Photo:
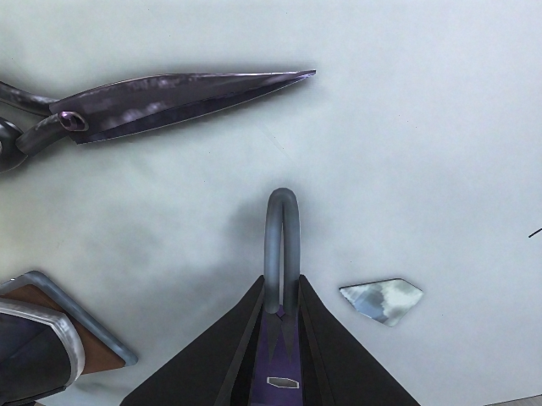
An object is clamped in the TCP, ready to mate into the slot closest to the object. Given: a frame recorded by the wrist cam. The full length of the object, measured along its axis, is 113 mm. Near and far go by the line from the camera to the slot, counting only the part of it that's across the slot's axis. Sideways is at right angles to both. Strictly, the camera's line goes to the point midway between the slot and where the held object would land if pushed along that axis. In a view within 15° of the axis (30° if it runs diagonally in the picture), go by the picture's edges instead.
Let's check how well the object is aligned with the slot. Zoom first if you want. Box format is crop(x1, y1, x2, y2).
crop(220, 256, 370, 406)
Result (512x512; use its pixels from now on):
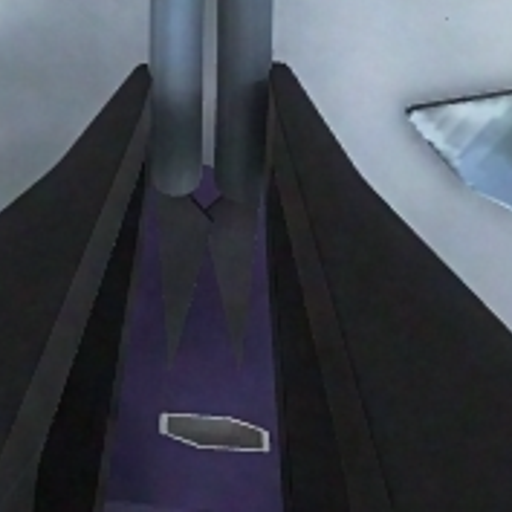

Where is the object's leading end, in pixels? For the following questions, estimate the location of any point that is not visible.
[205, 373]

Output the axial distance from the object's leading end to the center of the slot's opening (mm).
4.7

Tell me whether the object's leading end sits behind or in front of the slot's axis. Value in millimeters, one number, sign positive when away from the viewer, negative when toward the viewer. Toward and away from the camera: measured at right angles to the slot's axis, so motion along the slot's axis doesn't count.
3.6

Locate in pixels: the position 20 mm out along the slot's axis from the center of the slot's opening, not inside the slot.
[247, 374]

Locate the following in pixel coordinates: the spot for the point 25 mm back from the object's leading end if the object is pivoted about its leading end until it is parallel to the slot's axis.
[244, 296]

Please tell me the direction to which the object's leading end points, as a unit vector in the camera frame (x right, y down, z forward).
[0.00, 0.98, 0.21]

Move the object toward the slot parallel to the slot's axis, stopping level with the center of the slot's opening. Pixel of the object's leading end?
[198, 385]

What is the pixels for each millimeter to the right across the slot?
6.6

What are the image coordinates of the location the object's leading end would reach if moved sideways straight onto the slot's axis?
[222, 419]

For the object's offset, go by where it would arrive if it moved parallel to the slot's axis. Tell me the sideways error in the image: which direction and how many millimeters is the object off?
Left, 6.0 mm

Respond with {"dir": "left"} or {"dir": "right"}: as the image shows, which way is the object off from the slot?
{"dir": "left"}

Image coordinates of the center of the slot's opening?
[215, 432]

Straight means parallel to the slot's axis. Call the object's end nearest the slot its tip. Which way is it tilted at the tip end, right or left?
right

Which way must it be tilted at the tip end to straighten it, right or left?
left

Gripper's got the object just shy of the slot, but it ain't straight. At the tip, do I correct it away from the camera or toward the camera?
Away

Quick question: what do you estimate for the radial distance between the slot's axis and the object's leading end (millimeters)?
7.0
